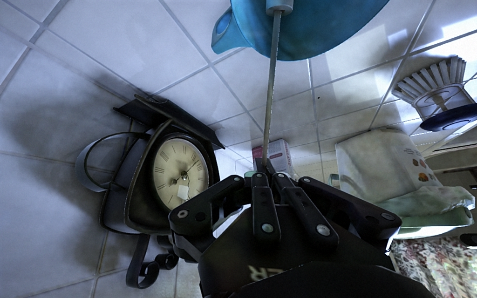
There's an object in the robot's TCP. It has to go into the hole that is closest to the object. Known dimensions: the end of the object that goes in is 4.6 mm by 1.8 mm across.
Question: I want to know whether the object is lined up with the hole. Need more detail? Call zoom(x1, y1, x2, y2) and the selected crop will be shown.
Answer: zoom(230, 0, 330, 100)
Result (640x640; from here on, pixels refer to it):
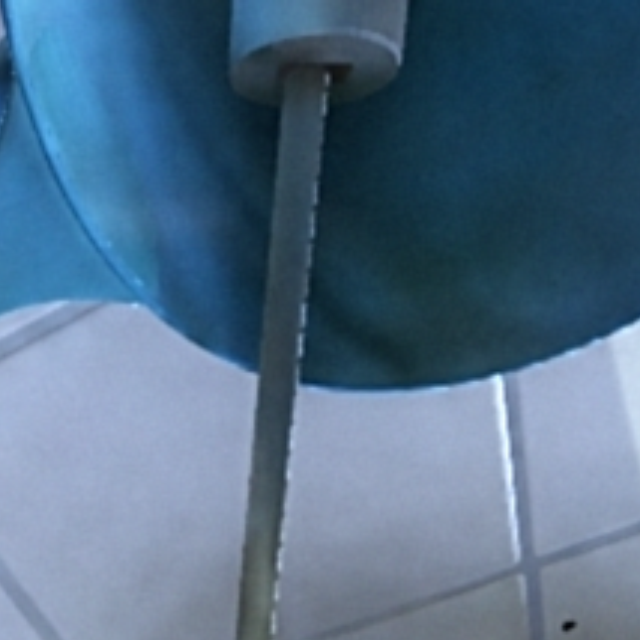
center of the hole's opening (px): (312, 73)
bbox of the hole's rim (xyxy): [271, 62, 355, 84]
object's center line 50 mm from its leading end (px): (262, 556)
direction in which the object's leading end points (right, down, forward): [0.03, -0.94, -0.33]
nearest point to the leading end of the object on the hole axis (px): (311, 86)
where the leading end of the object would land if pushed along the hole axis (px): (308, 57)

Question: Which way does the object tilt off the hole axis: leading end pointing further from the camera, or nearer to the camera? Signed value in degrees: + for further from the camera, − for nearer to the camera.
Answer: 1

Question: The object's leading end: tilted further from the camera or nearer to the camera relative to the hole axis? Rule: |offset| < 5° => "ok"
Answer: ok

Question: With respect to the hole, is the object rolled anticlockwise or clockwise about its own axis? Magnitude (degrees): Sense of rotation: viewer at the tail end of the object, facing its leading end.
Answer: Unclear from this view: somewhere between 6° anticlockwise and 38° anticlockwise. I'd look again from closer, or from another side.

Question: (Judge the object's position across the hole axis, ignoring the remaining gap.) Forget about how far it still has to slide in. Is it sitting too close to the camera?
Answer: Yes

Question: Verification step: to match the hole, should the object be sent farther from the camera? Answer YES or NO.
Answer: YES

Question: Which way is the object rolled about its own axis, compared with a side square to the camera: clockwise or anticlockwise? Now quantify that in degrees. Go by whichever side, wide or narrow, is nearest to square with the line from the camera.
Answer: Hard to tell from this view: probably between 19° clockwise and 14° anticlockwise. A closer look or another angle would help.
